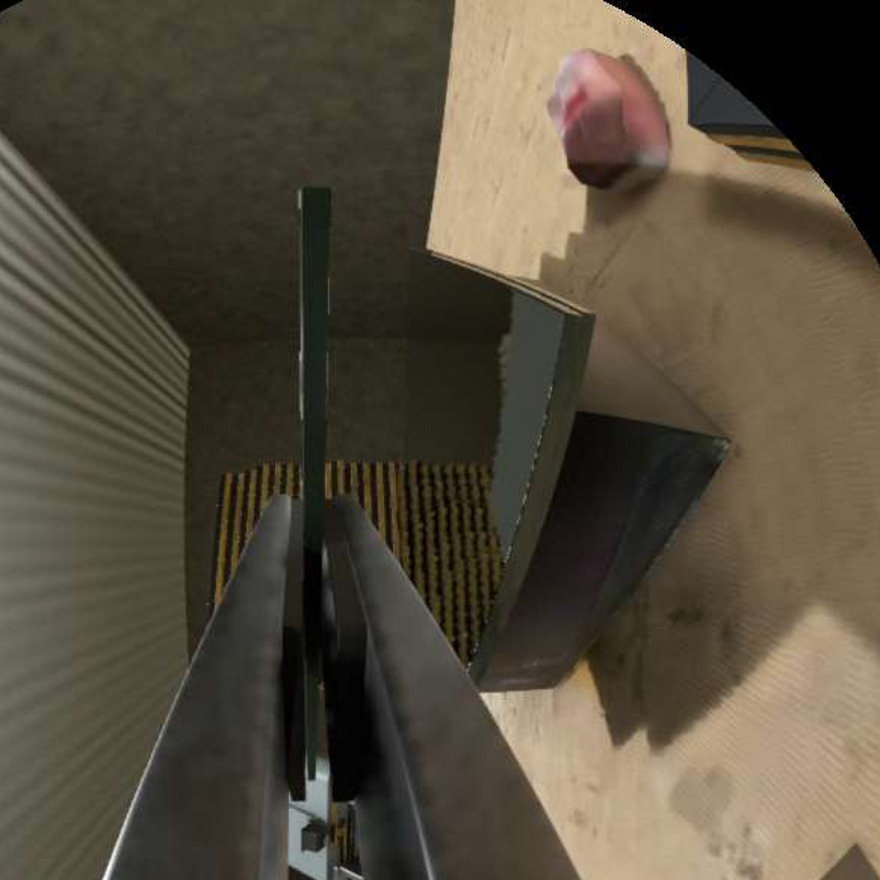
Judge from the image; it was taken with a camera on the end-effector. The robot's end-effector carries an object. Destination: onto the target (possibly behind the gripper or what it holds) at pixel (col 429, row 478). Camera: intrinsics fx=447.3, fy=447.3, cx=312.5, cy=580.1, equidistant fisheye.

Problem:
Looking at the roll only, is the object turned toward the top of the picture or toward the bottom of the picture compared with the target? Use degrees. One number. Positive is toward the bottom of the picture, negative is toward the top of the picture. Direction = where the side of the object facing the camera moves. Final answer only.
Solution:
3
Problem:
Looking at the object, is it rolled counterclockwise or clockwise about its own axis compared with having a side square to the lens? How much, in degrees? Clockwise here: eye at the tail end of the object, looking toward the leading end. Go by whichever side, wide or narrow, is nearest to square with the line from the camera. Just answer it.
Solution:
31° clockwise
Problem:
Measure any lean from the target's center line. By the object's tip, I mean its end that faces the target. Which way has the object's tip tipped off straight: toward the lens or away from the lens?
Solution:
Away from the lens, by 5°.
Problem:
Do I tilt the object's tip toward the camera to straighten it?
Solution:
Yes.
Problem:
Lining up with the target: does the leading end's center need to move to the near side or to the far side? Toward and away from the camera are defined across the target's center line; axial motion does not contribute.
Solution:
far side
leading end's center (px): (310, 453)
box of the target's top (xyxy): [396, 246, 566, 771]
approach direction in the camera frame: [1.00, 0.00, -0.07]
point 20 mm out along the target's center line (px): (377, 477)
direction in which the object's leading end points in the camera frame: [1.00, -0.02, 0.02]
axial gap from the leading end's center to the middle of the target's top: 43.2 mm
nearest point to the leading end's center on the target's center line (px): (315, 477)
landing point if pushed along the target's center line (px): (441, 454)
